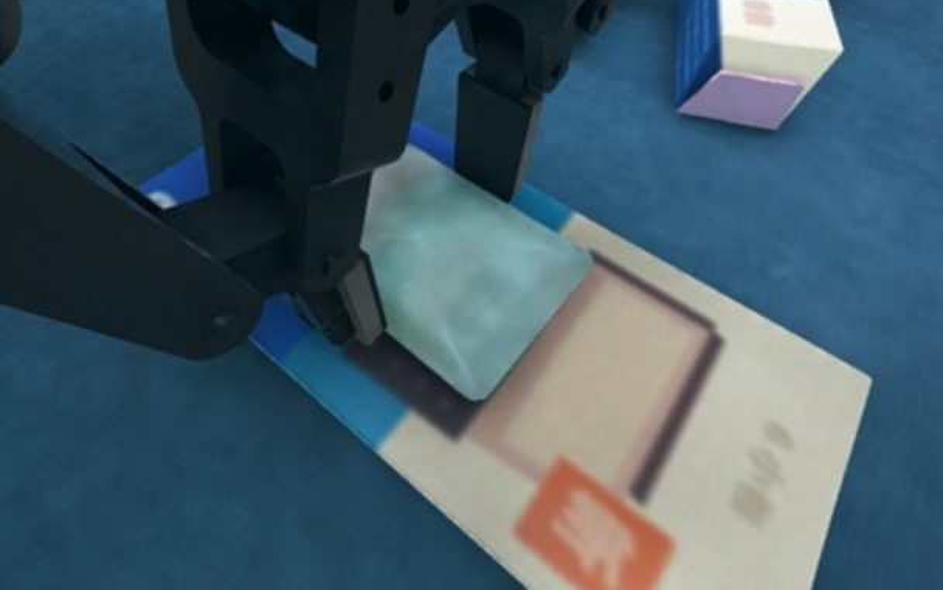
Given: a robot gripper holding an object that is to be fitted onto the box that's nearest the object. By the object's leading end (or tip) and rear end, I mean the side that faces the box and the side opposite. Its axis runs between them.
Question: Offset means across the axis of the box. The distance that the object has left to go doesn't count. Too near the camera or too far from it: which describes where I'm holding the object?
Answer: Too far from it.
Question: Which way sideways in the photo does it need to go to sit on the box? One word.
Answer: right
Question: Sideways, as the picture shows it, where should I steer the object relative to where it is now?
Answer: Further right
